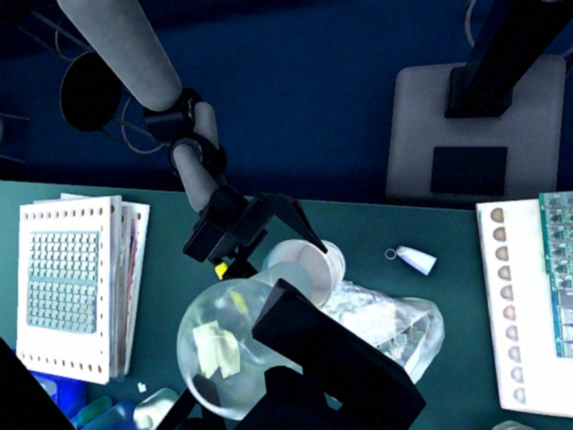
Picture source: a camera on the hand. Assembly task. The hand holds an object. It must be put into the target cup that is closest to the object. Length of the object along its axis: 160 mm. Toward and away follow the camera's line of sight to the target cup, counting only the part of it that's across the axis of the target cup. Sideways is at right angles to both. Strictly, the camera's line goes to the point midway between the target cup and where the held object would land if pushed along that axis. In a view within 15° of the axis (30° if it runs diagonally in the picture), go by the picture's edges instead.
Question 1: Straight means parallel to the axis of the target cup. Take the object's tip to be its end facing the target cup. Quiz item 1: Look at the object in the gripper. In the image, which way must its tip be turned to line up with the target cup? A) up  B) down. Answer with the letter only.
B

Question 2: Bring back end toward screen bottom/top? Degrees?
Toward screen top, 8°

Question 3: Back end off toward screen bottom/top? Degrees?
Toward screen bottom, 8°

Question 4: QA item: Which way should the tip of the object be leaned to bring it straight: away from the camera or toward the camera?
The tip should be leaned 4° toward the camera.

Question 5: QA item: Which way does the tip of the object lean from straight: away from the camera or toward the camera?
The tip leans 4° away from the camera.

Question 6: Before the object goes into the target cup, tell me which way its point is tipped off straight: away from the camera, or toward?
Away

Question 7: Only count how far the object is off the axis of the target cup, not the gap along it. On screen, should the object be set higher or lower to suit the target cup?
higher

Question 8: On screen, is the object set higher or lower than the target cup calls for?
lower
